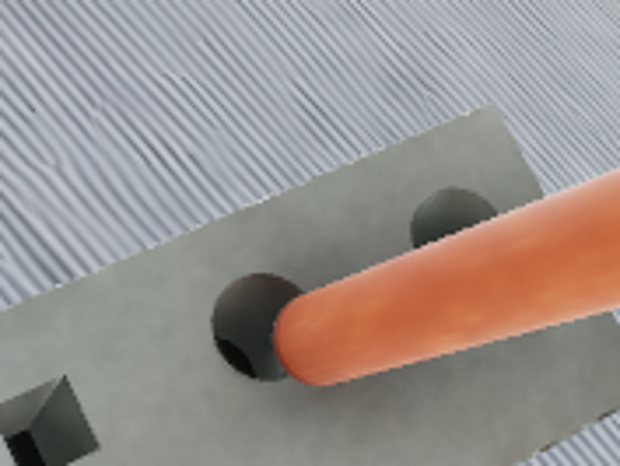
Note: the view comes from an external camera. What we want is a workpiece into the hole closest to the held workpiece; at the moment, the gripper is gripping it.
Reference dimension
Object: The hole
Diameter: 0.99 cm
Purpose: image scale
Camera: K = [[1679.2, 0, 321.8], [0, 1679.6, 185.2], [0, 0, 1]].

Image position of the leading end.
x=313, y=340
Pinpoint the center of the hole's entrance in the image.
x=265, y=326
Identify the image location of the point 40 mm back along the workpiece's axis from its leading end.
x=540, y=265
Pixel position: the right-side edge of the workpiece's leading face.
x=355, y=345
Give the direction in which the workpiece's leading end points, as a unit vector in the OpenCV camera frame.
[-0.38, 0.21, 0.90]
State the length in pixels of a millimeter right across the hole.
11.0
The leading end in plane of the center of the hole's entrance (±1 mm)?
Yes
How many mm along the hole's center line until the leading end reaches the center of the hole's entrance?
1 mm
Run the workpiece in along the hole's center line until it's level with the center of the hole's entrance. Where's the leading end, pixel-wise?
x=310, y=343
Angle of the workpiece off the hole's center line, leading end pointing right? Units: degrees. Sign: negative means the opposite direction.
-5
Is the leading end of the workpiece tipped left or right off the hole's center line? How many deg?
Left, 5°
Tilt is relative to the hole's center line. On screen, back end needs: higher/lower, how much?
Higher, 8°
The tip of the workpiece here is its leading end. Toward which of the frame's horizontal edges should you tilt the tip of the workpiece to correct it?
Toward the bottom edge
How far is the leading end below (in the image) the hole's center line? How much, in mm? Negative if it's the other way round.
1
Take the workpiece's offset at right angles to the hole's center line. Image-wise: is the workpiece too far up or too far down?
Too far down
